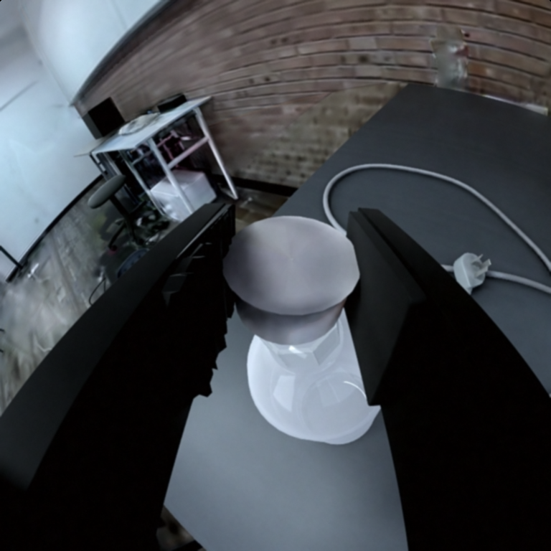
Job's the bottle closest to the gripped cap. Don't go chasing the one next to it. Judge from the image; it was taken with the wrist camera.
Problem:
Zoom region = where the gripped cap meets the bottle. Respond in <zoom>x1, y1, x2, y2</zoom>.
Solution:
<zoom>190, 190, 380, 380</zoom>
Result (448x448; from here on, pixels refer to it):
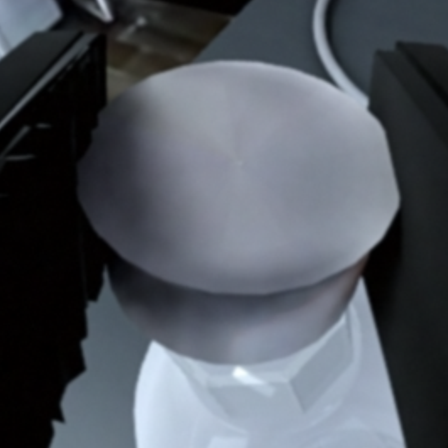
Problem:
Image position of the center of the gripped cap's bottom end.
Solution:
(233, 252)
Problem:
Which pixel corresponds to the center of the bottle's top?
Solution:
(247, 294)
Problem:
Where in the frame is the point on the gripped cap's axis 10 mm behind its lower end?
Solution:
(236, 198)
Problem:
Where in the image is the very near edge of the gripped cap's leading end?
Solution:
(282, 359)
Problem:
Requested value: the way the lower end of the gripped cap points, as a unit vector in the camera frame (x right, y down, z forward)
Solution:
[0.00, 0.67, 0.74]
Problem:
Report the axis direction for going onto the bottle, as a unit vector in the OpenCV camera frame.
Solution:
[0.28, 0.59, 0.76]
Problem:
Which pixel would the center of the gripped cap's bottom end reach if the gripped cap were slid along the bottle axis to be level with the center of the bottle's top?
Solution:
(243, 275)
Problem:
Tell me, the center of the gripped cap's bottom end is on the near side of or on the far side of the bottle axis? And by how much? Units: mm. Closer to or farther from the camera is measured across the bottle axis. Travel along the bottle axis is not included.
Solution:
3.0 mm to the far side
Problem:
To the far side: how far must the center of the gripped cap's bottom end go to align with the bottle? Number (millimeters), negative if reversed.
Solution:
-3.0
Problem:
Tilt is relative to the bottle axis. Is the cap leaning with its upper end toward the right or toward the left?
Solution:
Its upper end is leaning toward the right.
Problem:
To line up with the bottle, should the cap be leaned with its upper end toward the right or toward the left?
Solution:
Its upper end should be leaned toward the left.
